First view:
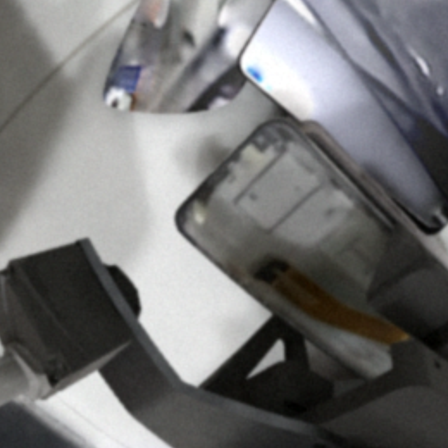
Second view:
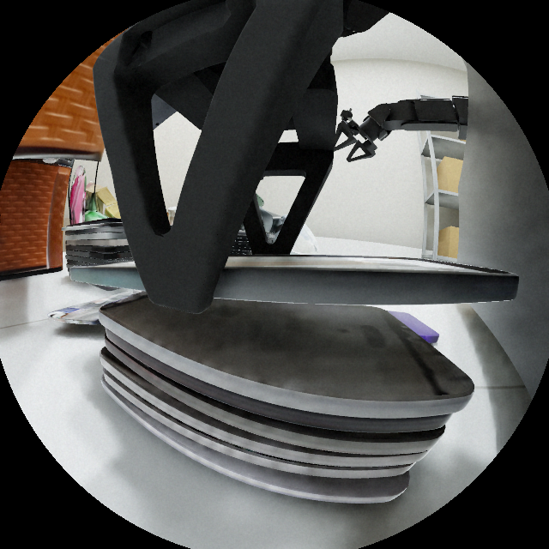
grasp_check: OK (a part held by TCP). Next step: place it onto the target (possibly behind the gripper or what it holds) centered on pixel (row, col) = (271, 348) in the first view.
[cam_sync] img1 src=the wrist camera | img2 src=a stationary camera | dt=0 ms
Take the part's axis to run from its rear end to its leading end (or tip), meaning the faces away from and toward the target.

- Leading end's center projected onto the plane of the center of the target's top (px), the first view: [346, 265]
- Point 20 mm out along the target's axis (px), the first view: [348, 298]
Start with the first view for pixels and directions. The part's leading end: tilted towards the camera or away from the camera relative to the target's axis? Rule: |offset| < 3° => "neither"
Away
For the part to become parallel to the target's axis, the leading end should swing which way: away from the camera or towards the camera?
Towards
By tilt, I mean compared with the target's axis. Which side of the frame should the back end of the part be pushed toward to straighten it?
Right
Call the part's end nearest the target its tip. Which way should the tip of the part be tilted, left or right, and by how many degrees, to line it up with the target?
Left, 4 degrees
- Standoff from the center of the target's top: 15.6 mm
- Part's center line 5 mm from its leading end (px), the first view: [347, 292]
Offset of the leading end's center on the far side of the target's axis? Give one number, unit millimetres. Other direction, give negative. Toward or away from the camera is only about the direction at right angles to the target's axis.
-4.2
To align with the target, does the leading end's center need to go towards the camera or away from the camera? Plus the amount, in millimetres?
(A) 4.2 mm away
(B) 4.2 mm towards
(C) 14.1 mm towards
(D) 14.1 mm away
A
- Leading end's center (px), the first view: [347, 286]
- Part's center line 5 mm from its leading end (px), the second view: [252, 260]
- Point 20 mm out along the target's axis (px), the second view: [260, 263]
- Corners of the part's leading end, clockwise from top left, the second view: [66, 280], [165, 264], [415, 268], [527, 300]
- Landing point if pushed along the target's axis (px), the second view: [249, 312]
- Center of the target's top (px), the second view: [256, 316]
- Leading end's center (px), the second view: [252, 273]
